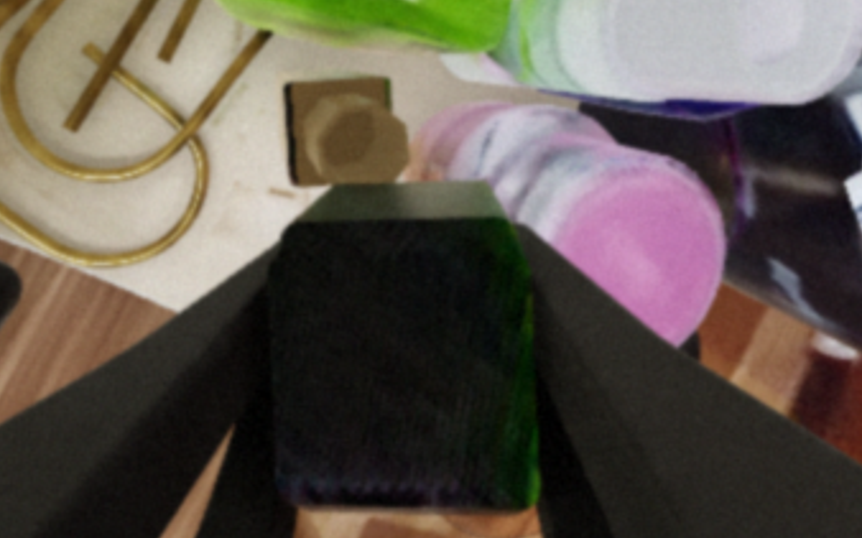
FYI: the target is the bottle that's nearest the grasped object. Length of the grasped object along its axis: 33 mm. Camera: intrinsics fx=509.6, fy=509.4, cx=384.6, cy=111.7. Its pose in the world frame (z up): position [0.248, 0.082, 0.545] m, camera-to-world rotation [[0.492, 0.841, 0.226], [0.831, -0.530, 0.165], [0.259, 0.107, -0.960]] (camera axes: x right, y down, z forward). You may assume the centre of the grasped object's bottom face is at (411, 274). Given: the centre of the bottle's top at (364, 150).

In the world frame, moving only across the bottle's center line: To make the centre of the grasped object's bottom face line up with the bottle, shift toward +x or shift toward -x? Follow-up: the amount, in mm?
-x, 12 mm

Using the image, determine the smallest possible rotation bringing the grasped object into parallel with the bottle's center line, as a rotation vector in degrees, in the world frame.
[-14, 16, 0]

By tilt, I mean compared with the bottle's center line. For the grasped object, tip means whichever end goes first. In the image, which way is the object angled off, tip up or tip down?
Tip down

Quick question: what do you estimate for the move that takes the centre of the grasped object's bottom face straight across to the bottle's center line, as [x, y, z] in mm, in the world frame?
[-11.8, 7.7, 0.0]

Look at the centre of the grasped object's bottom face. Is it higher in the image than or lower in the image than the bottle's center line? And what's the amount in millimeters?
lower, 14 mm

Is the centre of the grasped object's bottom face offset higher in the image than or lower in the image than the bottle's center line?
lower

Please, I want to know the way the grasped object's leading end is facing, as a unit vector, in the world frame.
[0.27, 0.24, -0.93]

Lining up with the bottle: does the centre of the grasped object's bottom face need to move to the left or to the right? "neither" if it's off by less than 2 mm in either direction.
neither

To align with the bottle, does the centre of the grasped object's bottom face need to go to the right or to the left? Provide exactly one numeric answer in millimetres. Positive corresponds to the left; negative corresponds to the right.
-1
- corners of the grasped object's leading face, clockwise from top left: (326, 184), (491, 179), (499, 368), (334, 368)
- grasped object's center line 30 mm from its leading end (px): (402, 363)
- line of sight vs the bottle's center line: 16 degrees
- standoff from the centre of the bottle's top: 38 mm
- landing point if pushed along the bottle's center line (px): (362, 208)
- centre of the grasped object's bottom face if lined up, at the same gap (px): (416, 192)
